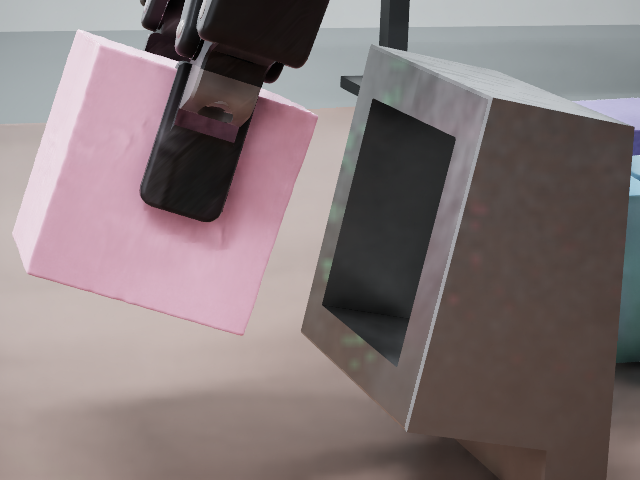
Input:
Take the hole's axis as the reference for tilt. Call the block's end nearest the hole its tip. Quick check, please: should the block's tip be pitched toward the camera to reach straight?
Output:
No

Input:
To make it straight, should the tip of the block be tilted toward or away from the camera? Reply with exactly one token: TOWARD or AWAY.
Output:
AWAY

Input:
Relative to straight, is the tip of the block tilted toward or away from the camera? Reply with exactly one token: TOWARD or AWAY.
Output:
TOWARD

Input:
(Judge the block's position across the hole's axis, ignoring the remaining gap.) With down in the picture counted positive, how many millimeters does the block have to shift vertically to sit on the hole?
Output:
-1 mm

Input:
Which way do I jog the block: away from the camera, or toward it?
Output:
toward

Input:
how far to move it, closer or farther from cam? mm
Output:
closer, 12 mm

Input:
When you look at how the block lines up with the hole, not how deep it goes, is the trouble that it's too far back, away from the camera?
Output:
Yes

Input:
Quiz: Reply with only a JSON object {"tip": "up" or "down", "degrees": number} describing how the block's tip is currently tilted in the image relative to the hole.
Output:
{"tip": "down", "degrees": 7}

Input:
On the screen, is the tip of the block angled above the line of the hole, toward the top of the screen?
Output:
No
